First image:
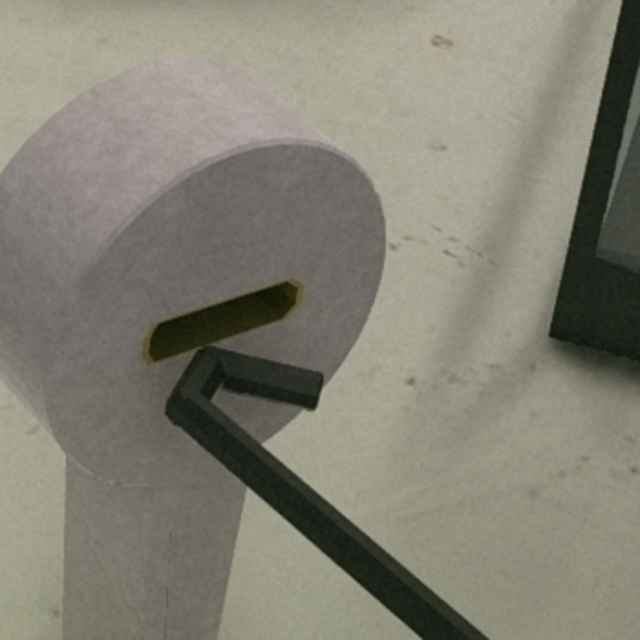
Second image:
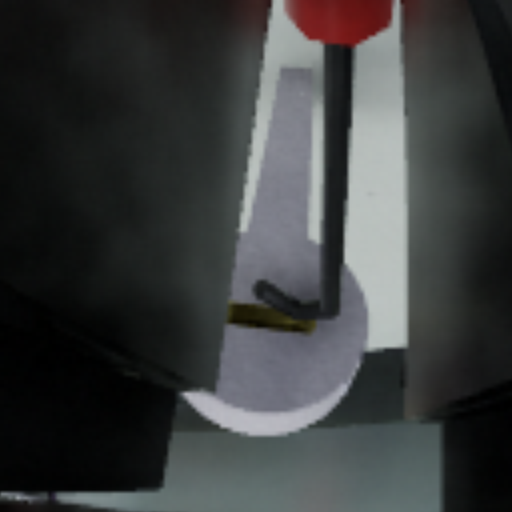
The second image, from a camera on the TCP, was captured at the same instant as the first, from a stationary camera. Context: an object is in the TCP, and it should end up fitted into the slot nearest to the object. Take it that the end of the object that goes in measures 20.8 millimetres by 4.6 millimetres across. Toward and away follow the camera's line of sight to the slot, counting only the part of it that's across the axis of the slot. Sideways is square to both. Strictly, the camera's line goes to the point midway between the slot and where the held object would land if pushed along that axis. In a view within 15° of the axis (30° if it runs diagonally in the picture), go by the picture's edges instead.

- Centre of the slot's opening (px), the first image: (224, 320)
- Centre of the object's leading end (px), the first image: (195, 356)
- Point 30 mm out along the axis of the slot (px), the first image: (372, 463)
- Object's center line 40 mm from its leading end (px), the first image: (427, 551)
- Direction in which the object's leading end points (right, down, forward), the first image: [-0.63, -0.47, 0.62]
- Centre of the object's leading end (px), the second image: (298, 314)
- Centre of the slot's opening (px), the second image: (268, 317)
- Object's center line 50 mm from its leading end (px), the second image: (295, 217)
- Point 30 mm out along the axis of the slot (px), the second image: (276, 269)
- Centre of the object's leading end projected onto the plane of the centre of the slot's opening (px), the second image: (297, 320)
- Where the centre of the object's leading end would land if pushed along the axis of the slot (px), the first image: (176, 336)

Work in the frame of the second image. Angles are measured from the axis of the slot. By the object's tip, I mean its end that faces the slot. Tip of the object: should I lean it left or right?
Left.

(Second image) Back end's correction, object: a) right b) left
a

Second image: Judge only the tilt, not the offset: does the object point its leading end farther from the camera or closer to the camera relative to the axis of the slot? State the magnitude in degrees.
0°

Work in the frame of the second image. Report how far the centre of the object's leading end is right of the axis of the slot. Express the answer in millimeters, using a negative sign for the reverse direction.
7.2

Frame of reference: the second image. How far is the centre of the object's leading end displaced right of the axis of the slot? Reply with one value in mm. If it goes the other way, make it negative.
7.2

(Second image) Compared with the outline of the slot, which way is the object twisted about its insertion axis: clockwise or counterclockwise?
It's twisted clockwise.

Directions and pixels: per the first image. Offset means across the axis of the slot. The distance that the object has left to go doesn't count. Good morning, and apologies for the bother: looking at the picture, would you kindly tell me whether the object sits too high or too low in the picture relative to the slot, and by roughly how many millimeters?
Too low, by 5.6 mm
